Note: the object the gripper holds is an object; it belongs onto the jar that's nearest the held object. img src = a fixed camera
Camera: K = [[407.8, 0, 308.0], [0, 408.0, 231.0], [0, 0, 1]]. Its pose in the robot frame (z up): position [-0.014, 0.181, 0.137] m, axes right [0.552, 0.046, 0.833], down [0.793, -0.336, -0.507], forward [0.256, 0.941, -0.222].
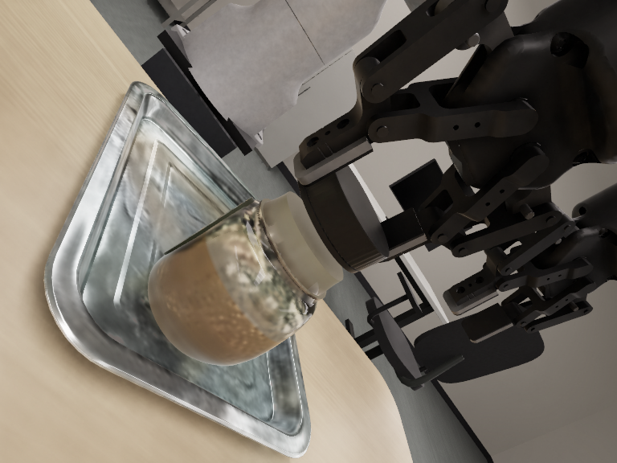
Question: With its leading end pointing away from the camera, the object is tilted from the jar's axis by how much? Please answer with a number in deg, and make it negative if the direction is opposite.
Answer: 5

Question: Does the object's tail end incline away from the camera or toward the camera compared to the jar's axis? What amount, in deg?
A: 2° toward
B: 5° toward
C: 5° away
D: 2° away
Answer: B

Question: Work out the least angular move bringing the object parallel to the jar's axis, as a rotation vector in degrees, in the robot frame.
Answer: [-6, -2, 0]

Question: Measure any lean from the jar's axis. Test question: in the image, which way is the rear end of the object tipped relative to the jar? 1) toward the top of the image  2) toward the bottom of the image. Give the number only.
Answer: 2

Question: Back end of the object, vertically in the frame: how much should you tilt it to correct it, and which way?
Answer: 4°, up

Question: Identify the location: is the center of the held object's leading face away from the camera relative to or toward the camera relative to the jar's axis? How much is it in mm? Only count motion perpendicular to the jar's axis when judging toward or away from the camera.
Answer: Can't tell exactly from this view: probably between 4.0 mm toward and 8.0 mm away. I'd look again from closer, or from another side.

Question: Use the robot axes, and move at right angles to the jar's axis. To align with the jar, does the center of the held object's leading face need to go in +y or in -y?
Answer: -y

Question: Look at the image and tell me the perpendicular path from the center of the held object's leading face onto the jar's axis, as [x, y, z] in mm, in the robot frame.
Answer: [2.1, -5.2, 0.0]

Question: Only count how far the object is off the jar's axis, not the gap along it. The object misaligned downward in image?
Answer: No

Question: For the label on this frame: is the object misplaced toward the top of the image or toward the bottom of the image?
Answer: Top

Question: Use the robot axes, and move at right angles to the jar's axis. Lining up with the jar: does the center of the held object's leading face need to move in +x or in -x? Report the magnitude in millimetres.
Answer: +x, 2.1 mm
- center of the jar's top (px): (316,235)
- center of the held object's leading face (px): (329,219)
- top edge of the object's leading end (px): (301,167)
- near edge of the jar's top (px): (305,242)
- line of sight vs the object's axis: 76°
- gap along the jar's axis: 9.6 mm
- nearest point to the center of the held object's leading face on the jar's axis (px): (331,225)
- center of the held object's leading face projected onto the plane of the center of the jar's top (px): (314,228)
